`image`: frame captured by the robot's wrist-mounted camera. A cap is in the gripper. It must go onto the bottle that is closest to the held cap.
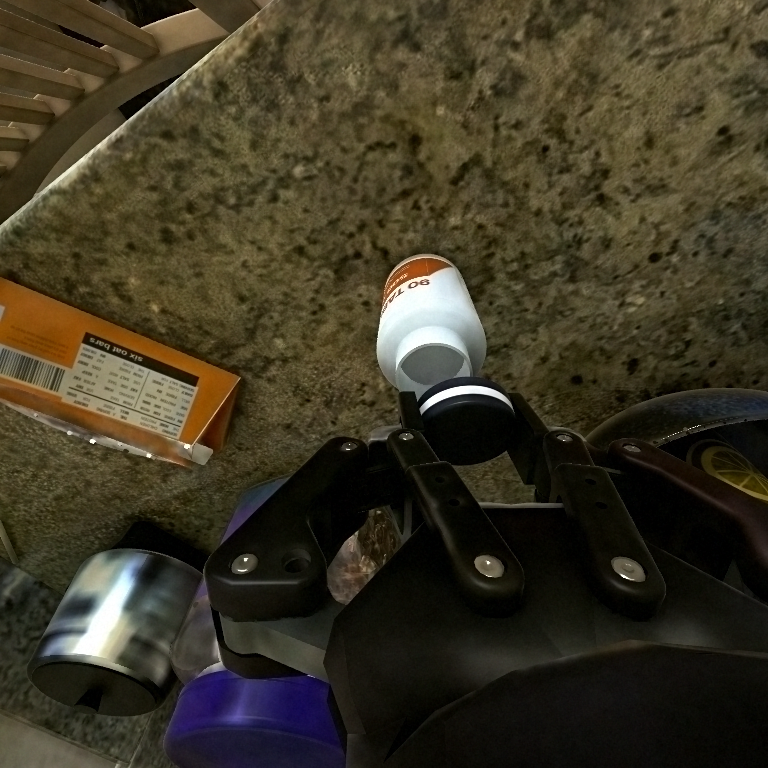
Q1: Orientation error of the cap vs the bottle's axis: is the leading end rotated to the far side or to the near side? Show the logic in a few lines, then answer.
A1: If it were straight, the cap would be seen about 36° from end-on
It's seen about 49° from end-on
Its back end leans 49 - 36 = 13° to the far side, so its leading end points to the near side
So: near side
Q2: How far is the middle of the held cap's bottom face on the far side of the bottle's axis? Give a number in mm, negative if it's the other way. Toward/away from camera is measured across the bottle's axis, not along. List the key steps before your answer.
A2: Leading end at (461, 410), bottle at (433, 377)
Gap along the axis ≈ 4.2 mm
Pushed straight on, it lands at (460, 404)
Its miss has a component of 31.2 px to the far side
Scale that way ≈ 1.99 px/mm
Offset = 31.2 / 1.99 = 15.7 mm
So: 15.7
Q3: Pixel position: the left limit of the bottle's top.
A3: (396, 383)
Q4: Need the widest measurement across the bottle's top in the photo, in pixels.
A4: 77 px
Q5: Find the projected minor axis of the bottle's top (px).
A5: 65 px
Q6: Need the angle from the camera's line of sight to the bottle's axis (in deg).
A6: 31 deg
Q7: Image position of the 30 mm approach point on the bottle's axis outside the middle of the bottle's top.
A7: (439, 421)
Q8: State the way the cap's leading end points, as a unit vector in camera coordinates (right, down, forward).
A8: [0.00, -0.69, 0.72]
